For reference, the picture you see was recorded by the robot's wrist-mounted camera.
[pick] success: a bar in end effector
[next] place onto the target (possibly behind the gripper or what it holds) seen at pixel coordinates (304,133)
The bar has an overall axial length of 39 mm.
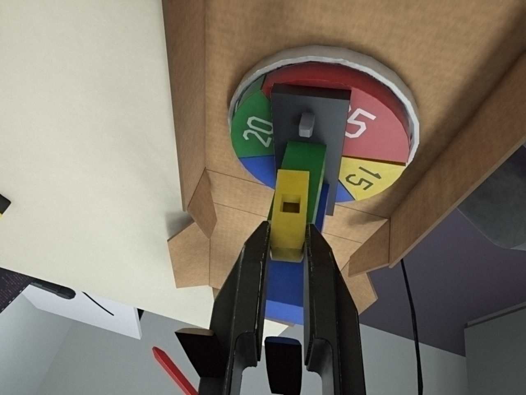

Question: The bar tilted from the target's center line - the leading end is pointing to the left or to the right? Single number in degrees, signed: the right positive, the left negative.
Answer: -6

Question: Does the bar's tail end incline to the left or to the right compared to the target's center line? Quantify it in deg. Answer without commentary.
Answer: Right, 6 degrees

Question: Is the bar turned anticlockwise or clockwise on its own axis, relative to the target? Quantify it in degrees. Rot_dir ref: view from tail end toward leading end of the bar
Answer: Clockwise, 2 degrees

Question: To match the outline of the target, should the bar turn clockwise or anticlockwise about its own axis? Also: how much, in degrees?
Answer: Anticlockwise, 2 degrees

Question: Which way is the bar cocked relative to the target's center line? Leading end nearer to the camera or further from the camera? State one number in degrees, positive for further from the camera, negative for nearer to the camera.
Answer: +1

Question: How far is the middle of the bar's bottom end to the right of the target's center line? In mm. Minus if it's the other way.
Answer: -0.1

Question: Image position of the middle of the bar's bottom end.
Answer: x=293, y=179

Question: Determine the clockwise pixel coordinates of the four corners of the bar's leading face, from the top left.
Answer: x=278, y=168, x=309, y=170, x=307, y=189, x=278, y=187

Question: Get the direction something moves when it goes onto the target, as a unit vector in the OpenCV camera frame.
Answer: [0.23, -0.80, 0.56]

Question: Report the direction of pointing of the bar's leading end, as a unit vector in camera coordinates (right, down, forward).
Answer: [0.12, -0.81, 0.58]

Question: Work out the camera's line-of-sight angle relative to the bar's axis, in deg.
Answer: 51 degrees

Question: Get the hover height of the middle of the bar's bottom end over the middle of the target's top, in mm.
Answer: 30.8 mm

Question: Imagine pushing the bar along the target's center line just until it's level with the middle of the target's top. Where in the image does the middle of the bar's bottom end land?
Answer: x=304, y=132

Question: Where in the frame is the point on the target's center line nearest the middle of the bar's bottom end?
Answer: x=293, y=180
